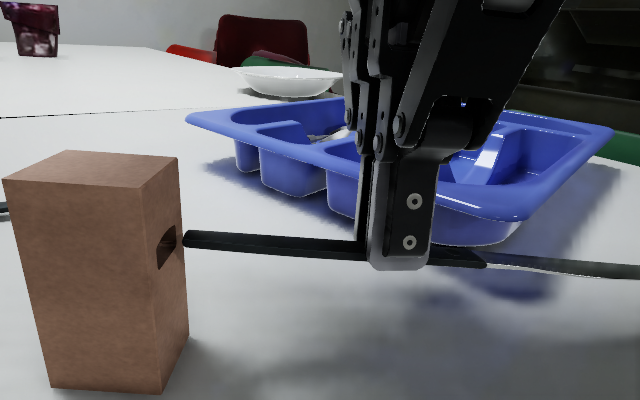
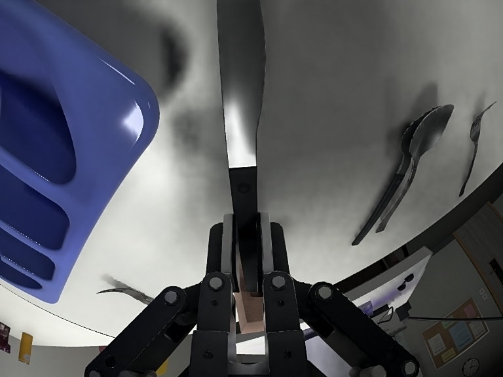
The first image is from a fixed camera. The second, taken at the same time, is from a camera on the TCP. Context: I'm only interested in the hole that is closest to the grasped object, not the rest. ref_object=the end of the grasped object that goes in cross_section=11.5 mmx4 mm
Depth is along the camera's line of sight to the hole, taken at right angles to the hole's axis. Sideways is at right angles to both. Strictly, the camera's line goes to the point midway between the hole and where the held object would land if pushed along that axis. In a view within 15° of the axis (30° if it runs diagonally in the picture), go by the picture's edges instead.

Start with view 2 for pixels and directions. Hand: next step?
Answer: Tilt the grasped object's rear end 11 deg right, pivoting on its leading end. Turn it 7 deg counterclockwise, as seen from its rear end. Shift the grasped object 6.0 mm right and 3.1 mm to the far side. Then slide it straight in.
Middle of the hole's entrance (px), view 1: [166, 245]
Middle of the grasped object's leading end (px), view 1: [183, 237]
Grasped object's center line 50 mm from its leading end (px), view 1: [325, 247]
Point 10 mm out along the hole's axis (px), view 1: [197, 247]
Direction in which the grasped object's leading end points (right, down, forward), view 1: [-0.98, -0.09, -0.20]
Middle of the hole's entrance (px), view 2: [260, 291]
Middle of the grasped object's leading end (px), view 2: [252, 290]
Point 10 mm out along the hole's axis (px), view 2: [262, 286]
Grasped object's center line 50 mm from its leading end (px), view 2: [249, 253]
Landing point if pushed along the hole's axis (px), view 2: [252, 292]
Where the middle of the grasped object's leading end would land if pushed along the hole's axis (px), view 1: [174, 236]
